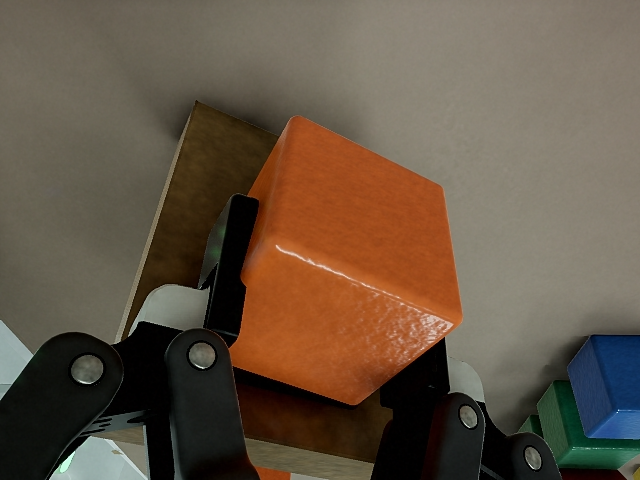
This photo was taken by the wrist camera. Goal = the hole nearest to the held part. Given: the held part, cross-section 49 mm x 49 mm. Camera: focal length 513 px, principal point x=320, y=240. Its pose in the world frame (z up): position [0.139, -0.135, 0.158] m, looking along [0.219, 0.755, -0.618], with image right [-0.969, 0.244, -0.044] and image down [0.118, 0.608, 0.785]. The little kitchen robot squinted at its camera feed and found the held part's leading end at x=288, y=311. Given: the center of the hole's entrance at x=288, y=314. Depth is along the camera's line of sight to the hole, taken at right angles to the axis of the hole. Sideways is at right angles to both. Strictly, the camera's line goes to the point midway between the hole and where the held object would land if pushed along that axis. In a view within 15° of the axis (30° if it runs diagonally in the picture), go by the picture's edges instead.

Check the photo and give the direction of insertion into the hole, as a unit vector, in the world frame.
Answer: [0.67, 0.74, 0.00]

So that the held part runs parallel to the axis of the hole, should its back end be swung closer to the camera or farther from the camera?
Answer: closer

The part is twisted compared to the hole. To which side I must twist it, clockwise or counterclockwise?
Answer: Counterclockwise

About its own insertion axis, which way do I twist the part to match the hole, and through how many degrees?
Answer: Counterclockwise, through 5 degrees.
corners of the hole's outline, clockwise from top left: x=224, y=224, x=358, y=271, x=358, y=411, x=193, y=372
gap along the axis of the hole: 4.2 mm
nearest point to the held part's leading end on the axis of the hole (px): x=294, y=308

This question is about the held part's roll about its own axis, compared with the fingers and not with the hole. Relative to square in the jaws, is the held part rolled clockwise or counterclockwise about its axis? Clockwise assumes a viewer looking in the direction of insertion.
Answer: clockwise
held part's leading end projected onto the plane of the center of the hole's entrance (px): x=282, y=317
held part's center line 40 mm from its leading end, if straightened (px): x=357, y=241

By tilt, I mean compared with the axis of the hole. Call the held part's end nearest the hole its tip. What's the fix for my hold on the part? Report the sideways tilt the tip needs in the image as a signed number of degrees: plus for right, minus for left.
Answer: -3°

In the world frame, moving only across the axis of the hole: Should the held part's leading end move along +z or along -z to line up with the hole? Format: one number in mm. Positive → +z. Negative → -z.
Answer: -1.9

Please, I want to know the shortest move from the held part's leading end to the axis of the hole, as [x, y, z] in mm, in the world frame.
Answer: [-1.4, 1.3, -1.9]

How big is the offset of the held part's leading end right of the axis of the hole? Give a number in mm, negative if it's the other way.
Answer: -0.5

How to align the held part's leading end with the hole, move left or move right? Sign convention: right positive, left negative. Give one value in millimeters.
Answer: 0.5

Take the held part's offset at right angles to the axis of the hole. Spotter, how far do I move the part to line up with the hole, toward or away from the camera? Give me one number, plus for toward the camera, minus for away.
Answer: -2.6 mm

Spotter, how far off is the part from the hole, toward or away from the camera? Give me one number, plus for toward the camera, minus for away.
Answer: +2.6 mm
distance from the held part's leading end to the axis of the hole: 2.7 mm
